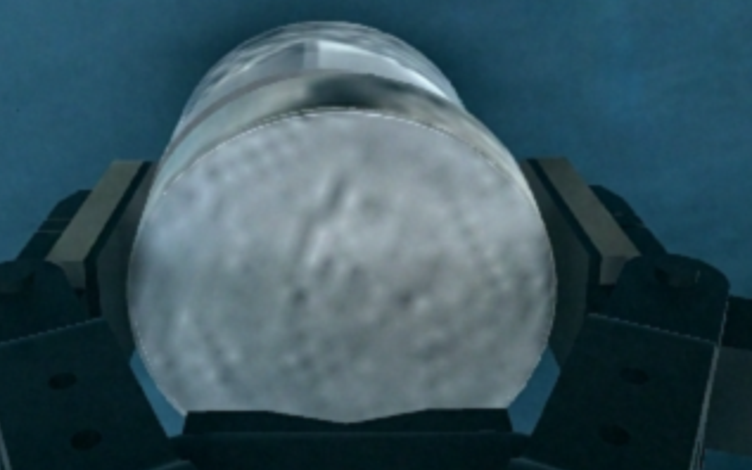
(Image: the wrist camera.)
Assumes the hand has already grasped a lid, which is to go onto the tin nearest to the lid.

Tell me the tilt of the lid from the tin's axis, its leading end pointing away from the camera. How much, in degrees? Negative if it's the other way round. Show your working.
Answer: If it were straight, the lid would be seen about 27° from end-on
It's seen about 30° from end-on
Its back end leans 30 - 27 = 3° farther from the camera, so its leading end points closer to the camera
So: -3
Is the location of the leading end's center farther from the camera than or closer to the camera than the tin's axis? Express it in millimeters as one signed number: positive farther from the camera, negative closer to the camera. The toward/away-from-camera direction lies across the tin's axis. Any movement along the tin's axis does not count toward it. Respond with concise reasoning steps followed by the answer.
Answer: Leading end at (340, 263), tin at (325, 245)
Gap along the axis ≈ 5.8 mm
Pushed straight on, it lands at (339, 246)
Its miss has a component of 1.3 px farther from the camera
Scale that way ≈ 5.74 px/mm
Offset = 1.3 / 5.74 = 0.2 mm
So: 0.2
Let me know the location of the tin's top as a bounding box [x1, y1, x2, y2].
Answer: [144, 69, 508, 402]
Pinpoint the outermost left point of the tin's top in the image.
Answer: (140, 250)
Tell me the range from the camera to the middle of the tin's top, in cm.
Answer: 14.9 cm
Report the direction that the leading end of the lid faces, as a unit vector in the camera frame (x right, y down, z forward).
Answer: [0.00, -0.35, 0.94]
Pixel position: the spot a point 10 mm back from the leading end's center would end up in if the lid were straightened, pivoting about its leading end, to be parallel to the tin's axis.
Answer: (341, 295)
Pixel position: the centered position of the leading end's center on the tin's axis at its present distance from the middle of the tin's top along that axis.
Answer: (325, 262)
